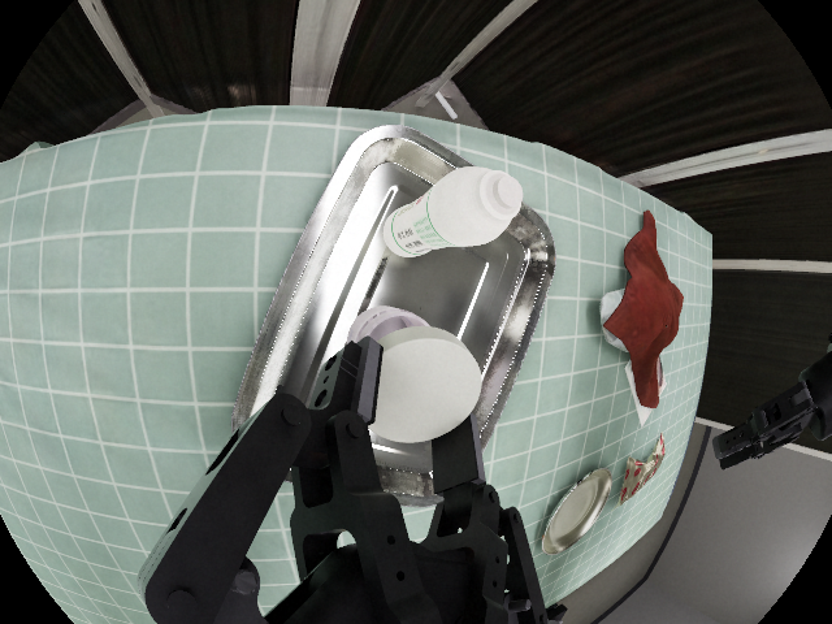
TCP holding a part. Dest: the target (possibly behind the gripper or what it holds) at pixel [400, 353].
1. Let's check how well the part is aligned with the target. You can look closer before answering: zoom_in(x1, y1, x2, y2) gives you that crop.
zoom_in(310, 280, 520, 490)
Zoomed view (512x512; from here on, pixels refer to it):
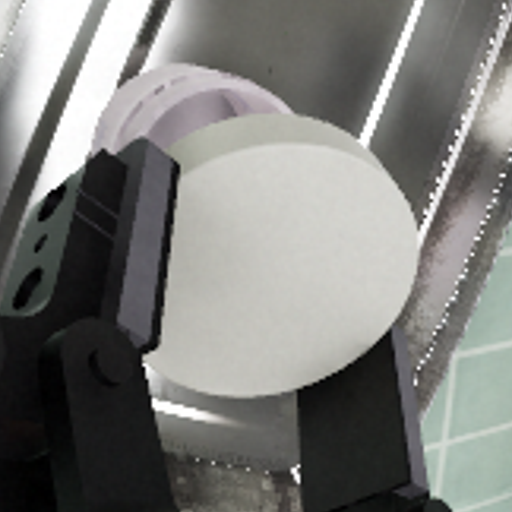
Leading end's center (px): (257, 247)
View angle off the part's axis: 37 degrees

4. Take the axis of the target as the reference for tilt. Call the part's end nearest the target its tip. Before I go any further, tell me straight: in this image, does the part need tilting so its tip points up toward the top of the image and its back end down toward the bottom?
No

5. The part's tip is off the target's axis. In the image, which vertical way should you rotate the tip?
Down

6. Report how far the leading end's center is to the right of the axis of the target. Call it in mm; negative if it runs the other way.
-6.9

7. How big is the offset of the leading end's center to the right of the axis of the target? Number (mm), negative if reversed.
-6.9
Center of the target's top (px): (222, 180)

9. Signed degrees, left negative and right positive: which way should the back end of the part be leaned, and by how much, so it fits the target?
+8°

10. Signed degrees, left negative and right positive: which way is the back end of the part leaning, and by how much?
-8°
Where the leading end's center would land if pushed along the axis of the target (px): (193, 198)
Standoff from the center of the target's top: 38.8 mm

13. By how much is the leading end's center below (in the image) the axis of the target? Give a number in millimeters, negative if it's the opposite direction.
3.7

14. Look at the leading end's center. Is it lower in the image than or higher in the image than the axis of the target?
Lower
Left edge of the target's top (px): (123, 187)
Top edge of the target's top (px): (221, 79)
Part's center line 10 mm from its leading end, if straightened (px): (279, 264)
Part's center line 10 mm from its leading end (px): (269, 280)
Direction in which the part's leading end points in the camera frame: [-0.21, -0.37, 0.90]
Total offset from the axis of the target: 7.9 mm
